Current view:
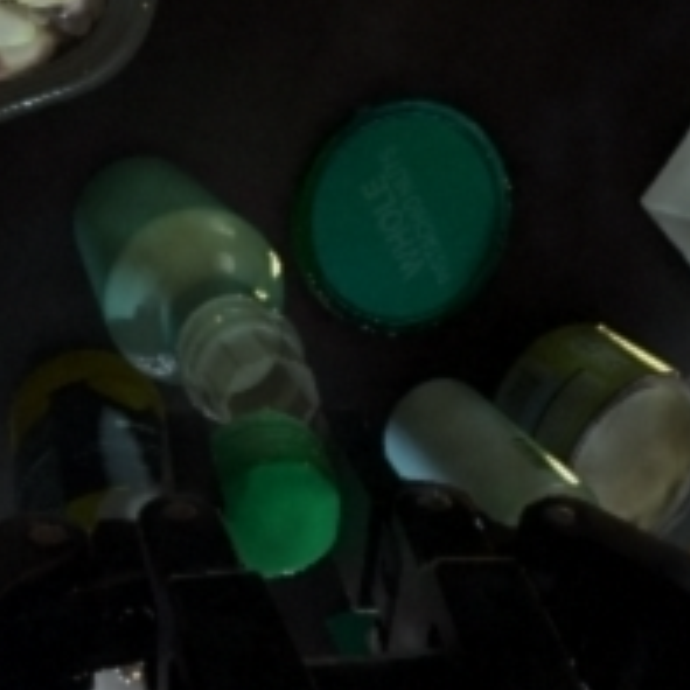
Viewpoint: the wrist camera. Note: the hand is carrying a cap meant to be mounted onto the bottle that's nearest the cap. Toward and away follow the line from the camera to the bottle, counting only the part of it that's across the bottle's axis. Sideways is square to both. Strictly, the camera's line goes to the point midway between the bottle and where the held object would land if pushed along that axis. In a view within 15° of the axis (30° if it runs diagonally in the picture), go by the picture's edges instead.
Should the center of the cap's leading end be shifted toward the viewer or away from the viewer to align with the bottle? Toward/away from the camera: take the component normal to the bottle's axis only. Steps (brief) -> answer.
Leading end at (261, 469), bottle at (270, 403)
Gap along the axis ≈ 4.7 mm
Pushed straight on, it lands at (254, 458)
Its miss has a component of 37.3 px away from the viewer
Scale that way ≈ 4.41 px/mm
Offset = 37.3 / 4.41 = 8.5 mm
Answer: toward

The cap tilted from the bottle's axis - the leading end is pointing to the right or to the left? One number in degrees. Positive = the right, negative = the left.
5

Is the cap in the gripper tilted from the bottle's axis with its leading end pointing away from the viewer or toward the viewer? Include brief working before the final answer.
If it were straight, the cap would be seen about 33° from end-on
It's seen about 28° from end-on
Its rear end leans 33 - 28 = 5° toward the viewer, so its leading end points away from the viewer
Answer: away
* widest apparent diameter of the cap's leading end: 127 px
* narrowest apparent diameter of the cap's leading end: 111 px
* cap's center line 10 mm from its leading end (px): (268, 493)
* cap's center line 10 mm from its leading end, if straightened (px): (276, 494)
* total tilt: 8 deg
